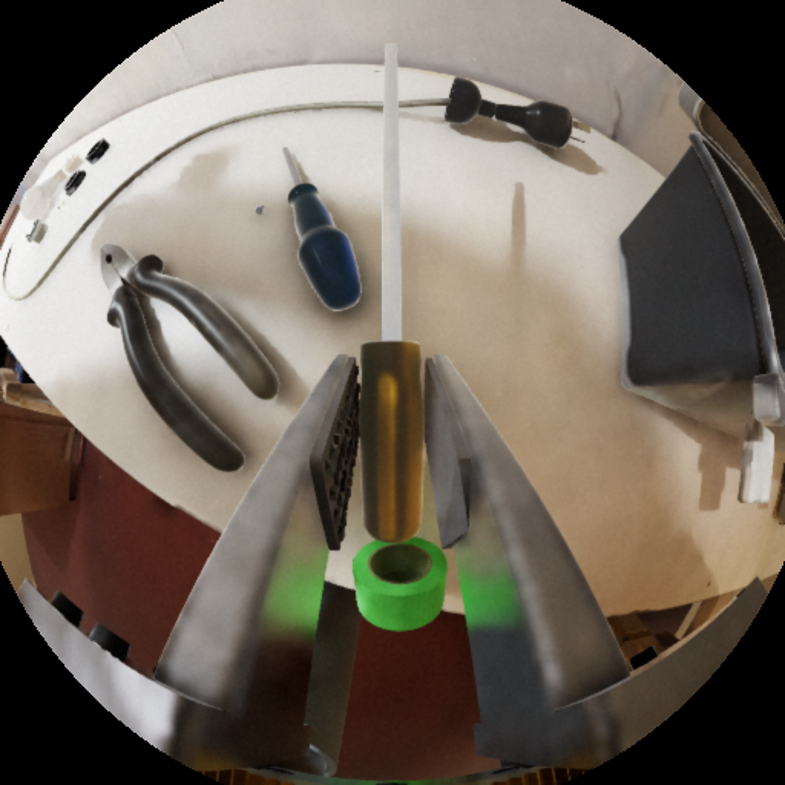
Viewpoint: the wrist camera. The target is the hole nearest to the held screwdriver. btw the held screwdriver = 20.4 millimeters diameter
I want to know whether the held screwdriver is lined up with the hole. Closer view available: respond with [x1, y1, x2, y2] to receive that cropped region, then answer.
[260, 330, 570, 640]
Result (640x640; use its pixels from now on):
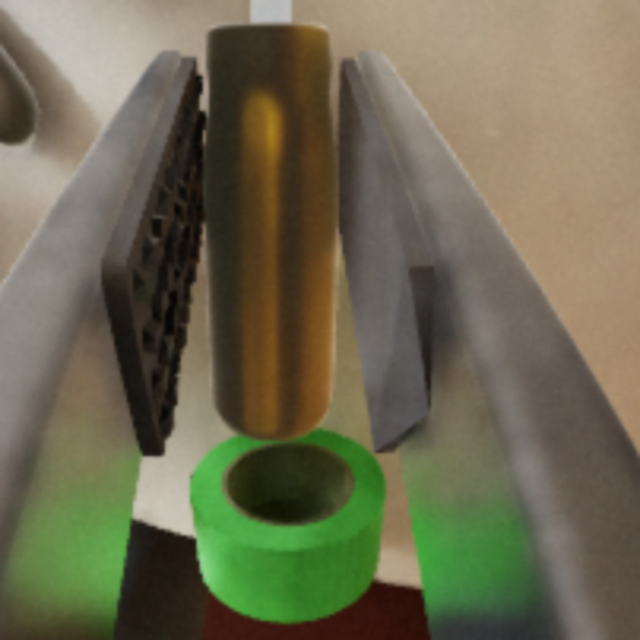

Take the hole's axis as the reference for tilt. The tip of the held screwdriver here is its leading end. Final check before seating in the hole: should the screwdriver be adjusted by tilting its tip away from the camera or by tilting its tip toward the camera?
It should be adjusted by tilting its tip 2° away from the camera.

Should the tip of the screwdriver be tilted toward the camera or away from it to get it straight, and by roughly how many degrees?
Away from the camera, 2°

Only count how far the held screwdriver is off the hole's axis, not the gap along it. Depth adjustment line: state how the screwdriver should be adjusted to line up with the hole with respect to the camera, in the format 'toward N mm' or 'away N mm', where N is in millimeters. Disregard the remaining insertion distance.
toward 5.2 mm

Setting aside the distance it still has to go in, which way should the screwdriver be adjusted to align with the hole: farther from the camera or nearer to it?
Nearer
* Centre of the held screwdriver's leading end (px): [271, 418]
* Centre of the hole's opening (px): [287, 481]
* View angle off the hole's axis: 48 degrees
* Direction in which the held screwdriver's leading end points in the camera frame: [0.01, 0.99, 0.13]
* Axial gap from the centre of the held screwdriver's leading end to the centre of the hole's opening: 10.3 mm
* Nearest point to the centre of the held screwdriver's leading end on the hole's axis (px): [286, 436]
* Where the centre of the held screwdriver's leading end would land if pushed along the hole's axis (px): [273, 462]
